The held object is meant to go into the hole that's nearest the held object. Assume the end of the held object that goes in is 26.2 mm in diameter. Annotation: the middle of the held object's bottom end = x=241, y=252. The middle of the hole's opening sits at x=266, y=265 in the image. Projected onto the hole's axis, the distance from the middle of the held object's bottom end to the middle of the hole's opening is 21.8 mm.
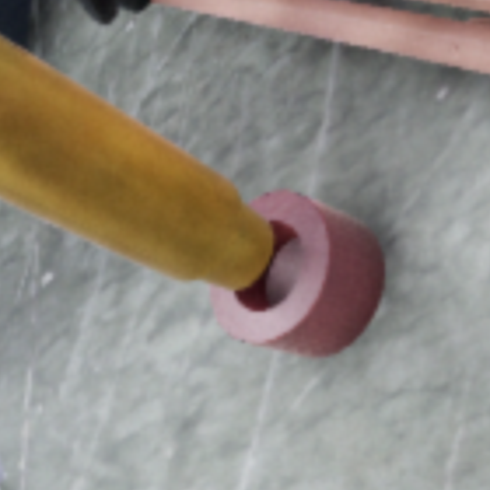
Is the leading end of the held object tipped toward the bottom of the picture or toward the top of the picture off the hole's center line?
down

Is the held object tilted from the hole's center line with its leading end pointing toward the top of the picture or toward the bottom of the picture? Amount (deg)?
down, 5.8 degrees

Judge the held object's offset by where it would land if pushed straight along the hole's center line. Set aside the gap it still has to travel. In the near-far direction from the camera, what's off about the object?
It's too near the camera.

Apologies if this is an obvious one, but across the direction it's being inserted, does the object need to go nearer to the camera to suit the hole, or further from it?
further

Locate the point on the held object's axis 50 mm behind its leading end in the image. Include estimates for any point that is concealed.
x=127, y=189

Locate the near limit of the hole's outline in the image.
x=299, y=277

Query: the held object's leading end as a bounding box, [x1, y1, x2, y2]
[210, 213, 275, 291]

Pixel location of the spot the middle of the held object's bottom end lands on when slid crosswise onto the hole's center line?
x=222, y=250

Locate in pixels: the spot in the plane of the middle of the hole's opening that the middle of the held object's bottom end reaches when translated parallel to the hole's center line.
x=285, y=267

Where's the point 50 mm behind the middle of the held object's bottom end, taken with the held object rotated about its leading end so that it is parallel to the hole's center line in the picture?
x=119, y=208
